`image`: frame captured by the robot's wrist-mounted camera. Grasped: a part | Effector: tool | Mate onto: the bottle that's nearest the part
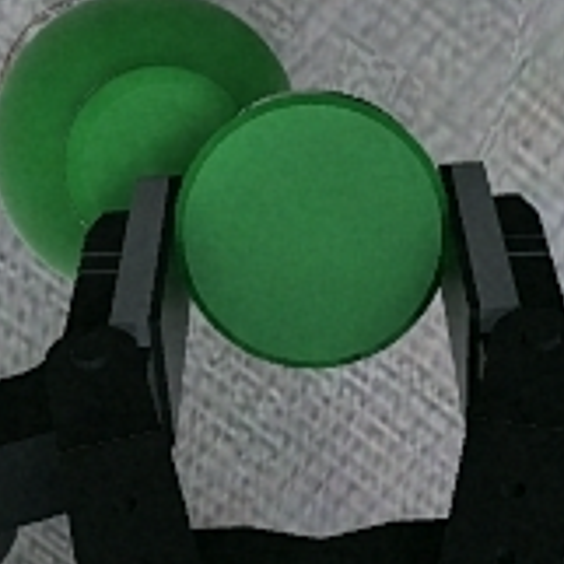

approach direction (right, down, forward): [-0.14, -0.04, 0.99]
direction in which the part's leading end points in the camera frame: [0.02, -0.05, 1.00]
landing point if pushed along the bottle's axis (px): x=289, y=199
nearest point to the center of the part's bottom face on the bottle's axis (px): x=170, y=176
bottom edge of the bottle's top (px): x=162, y=260
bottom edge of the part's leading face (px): x=312, y=343
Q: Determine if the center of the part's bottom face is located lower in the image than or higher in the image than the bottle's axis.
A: lower
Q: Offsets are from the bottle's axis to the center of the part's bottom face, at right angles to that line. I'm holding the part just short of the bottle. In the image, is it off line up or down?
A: down
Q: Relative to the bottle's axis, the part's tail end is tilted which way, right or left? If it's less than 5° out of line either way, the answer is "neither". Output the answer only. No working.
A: left
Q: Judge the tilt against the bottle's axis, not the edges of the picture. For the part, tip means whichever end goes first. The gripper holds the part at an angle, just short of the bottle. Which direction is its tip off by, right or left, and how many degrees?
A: Right, 9.5 degrees
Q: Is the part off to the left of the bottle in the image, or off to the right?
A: It's off to the right.
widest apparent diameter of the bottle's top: 195 px
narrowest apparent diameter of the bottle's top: 189 px
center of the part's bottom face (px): x=312, y=216
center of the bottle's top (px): x=162, y=163
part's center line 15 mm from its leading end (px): x=312, y=231
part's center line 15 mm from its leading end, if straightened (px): x=329, y=229
